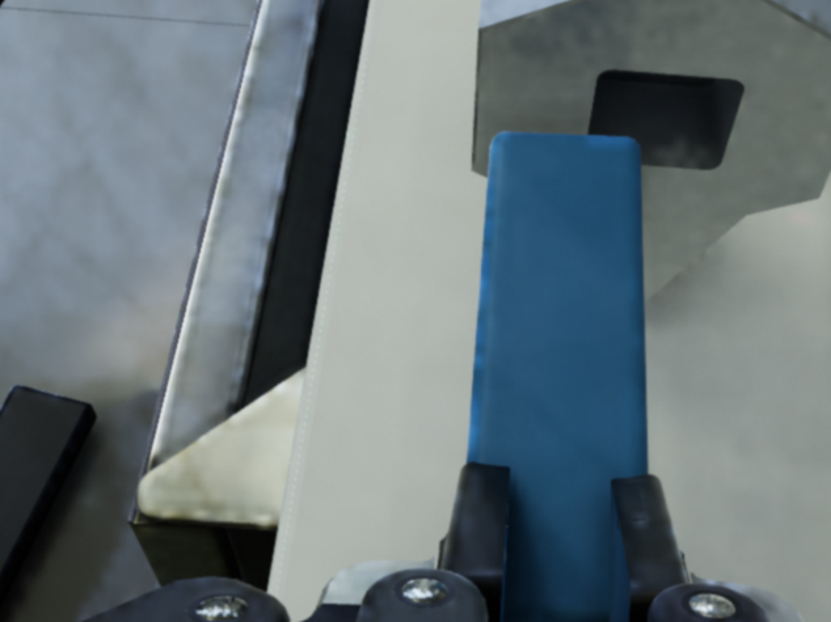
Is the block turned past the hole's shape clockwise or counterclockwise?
counterclockwise

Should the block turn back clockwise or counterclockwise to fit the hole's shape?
clockwise

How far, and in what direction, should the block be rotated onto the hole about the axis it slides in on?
3 degrees clockwise

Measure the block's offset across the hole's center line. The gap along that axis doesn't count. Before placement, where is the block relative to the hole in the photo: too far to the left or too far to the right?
It's too far to the left.

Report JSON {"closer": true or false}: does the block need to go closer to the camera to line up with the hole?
{"closer": false}

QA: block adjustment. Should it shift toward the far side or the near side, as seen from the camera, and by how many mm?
Far side, 5 mm
